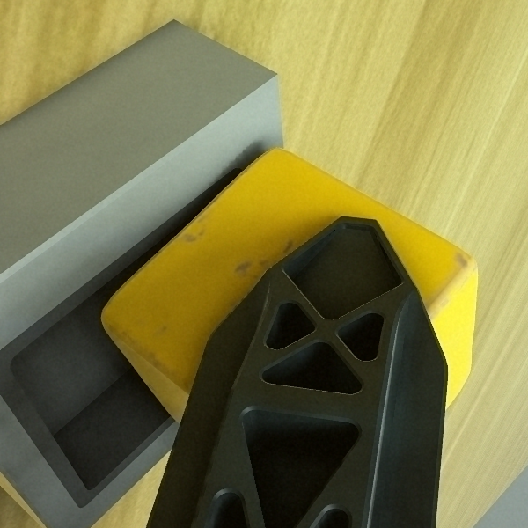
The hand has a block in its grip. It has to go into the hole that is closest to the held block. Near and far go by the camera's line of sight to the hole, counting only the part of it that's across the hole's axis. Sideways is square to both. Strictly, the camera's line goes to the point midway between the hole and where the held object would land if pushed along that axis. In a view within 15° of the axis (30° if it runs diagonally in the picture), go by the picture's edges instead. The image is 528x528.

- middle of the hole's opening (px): (156, 346)
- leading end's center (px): (218, 287)
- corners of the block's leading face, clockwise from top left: (87, 311), (273, 136), (309, 270), (170, 417)
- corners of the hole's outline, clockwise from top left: (5, 362), (231, 184), (255, 336), (89, 492)
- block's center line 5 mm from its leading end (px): (238, 302)
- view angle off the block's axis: 58.6°
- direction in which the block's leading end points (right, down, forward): [-0.76, -0.50, 0.41]
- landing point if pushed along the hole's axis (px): (204, 277)
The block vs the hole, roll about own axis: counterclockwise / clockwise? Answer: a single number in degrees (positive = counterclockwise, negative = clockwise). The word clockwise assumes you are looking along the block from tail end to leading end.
8.7
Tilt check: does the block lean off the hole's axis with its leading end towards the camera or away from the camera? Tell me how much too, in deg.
away, 1.1°
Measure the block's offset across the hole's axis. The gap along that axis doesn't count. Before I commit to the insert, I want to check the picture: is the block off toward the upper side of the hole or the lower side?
It's off toward the upper side in the picture.
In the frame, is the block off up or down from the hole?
up
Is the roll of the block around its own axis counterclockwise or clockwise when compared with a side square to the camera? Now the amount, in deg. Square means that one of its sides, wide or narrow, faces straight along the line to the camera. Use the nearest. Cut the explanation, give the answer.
clockwise, 16.3°
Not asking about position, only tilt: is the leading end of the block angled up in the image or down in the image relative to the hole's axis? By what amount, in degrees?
up, 0.6°
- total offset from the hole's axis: 14.6 mm
